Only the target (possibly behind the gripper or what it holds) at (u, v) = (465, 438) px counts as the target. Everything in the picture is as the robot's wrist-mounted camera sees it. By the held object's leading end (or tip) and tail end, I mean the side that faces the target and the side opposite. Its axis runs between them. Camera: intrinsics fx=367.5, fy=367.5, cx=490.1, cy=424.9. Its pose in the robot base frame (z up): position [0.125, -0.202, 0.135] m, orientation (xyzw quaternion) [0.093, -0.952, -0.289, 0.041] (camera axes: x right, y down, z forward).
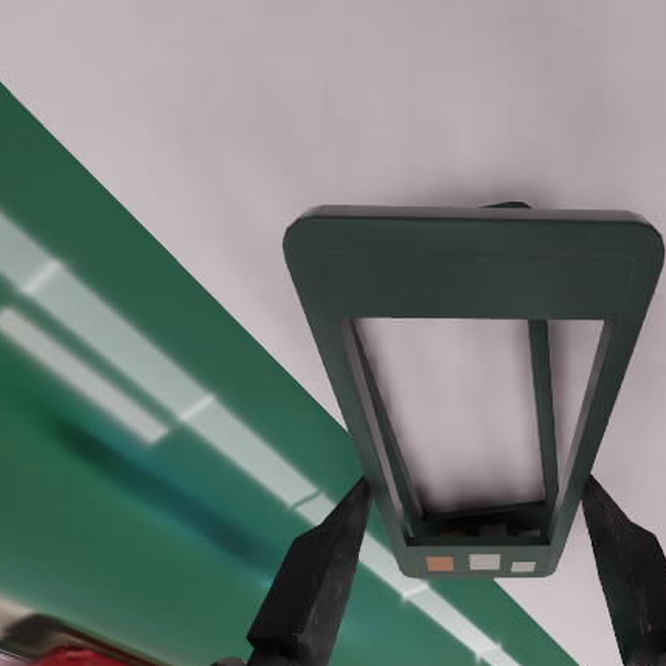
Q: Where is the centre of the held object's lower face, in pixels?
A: (478, 466)
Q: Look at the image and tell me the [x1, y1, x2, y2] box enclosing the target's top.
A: [289, 194, 564, 566]
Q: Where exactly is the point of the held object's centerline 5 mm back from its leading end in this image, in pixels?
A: (478, 477)
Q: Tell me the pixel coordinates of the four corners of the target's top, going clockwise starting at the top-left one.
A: (289, 239), (541, 194), (564, 550), (425, 566)
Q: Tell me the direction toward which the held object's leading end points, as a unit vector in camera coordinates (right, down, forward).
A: [-0.01, -0.71, 0.70]
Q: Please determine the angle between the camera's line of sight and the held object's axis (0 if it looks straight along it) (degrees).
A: 52°
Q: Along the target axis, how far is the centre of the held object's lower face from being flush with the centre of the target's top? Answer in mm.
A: 25.5 mm
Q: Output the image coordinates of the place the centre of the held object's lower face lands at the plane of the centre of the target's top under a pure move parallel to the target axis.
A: (478, 426)
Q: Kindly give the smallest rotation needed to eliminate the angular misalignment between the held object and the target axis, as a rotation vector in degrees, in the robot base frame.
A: [11, 2, 0]
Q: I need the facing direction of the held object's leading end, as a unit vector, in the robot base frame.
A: [0.03, -0.20, -0.98]
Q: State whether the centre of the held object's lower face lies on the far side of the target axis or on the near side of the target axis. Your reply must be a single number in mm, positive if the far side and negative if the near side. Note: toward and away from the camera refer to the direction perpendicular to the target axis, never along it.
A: -6.2
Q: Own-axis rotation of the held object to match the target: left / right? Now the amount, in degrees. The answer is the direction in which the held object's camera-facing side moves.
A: Left, 10°
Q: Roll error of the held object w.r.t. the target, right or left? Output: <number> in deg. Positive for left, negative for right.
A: -10
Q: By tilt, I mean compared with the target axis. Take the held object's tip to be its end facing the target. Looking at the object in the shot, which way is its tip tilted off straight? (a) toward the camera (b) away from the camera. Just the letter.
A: a
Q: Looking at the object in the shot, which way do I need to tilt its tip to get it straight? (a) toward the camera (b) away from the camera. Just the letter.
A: b
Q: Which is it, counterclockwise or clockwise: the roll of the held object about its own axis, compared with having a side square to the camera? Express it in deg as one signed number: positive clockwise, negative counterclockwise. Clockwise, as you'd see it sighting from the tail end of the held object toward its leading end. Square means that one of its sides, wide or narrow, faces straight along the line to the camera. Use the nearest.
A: -1
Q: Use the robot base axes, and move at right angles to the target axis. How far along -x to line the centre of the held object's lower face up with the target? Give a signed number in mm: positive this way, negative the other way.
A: -4.4
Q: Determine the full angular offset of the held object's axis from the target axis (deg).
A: 12°
